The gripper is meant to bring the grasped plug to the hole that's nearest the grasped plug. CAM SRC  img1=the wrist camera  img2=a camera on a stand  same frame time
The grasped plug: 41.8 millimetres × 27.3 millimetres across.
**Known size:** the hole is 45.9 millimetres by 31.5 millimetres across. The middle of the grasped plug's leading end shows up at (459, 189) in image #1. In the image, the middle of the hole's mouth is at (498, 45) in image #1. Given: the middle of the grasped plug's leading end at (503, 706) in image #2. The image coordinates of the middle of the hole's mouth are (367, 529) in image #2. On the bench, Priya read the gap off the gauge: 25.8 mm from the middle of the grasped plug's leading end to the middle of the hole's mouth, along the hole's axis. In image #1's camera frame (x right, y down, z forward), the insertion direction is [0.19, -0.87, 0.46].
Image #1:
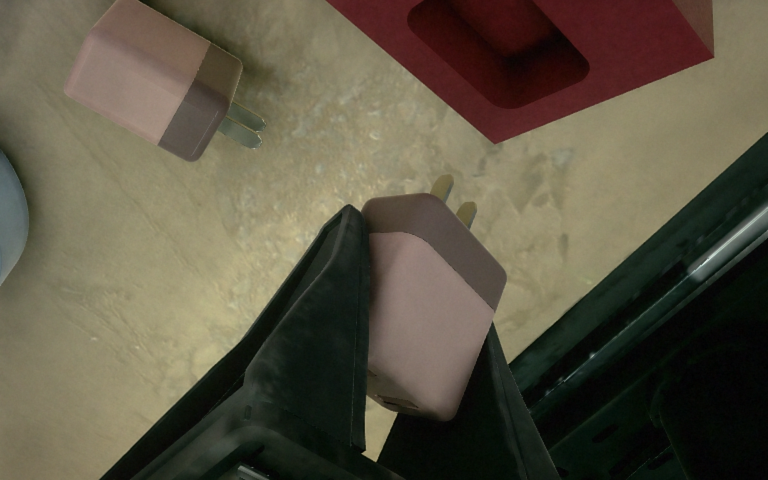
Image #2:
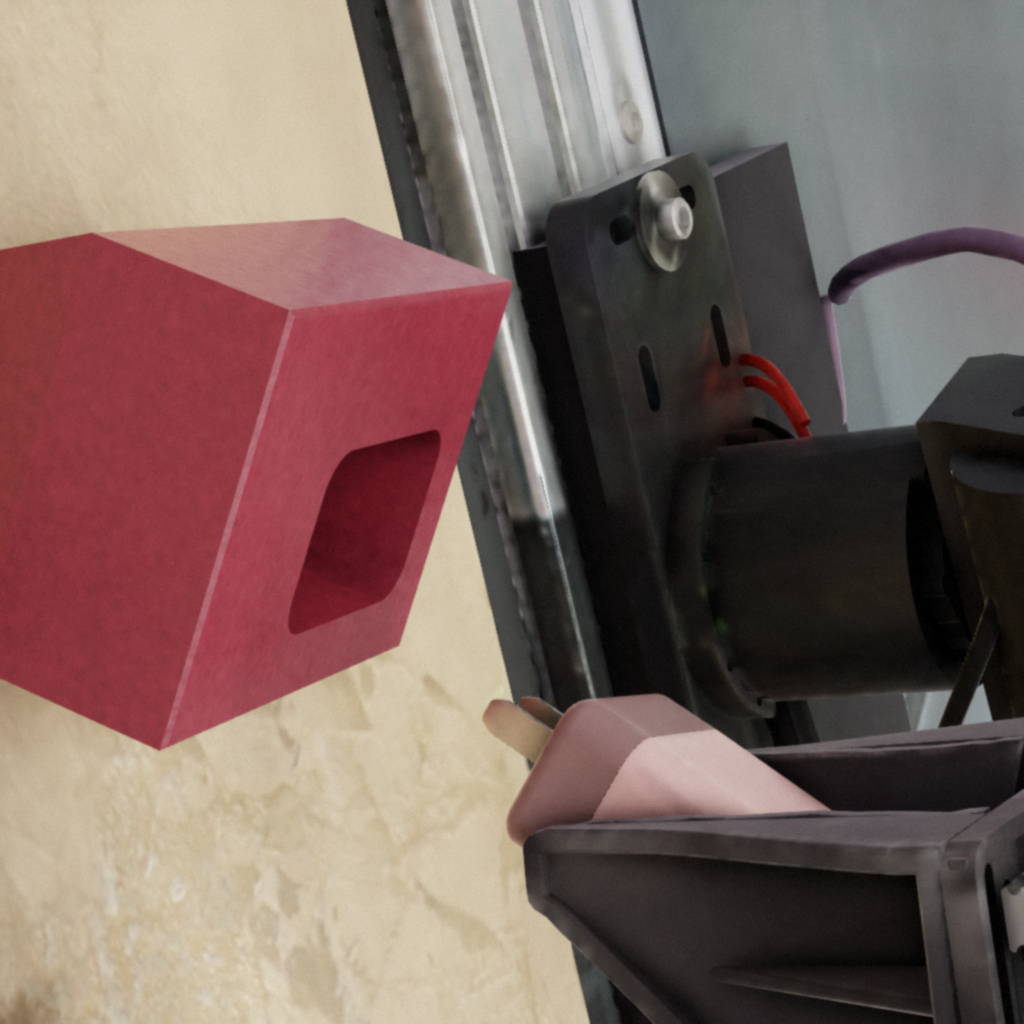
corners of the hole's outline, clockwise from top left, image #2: (336, 454), (448, 425), (395, 595), (279, 641)
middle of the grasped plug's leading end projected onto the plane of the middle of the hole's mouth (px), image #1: (471, 118)
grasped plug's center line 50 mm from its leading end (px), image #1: (393, 344)

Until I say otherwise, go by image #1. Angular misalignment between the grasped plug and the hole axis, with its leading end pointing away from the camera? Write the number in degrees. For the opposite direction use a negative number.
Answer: -0.8

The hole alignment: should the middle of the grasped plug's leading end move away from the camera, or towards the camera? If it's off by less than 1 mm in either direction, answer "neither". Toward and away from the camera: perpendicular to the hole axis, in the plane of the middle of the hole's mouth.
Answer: towards

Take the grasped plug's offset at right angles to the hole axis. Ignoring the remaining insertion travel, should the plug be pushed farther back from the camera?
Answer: No.

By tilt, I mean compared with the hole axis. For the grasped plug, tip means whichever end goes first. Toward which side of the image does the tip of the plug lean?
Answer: Right

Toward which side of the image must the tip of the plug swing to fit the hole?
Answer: Left
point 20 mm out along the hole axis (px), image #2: (475, 574)

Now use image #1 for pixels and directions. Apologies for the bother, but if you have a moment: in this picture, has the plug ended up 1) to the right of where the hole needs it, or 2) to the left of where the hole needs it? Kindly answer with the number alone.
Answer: 2
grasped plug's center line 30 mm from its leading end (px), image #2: (644, 803)

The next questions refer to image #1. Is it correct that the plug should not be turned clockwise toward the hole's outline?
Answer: Yes

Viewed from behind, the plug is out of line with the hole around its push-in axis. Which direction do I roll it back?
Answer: Counterclockwise

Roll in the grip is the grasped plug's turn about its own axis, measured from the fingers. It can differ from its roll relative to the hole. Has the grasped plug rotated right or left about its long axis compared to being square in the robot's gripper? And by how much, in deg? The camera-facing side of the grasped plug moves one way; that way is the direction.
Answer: right, 11.7°
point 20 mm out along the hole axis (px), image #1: (489, 104)
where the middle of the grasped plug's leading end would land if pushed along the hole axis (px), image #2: (370, 650)
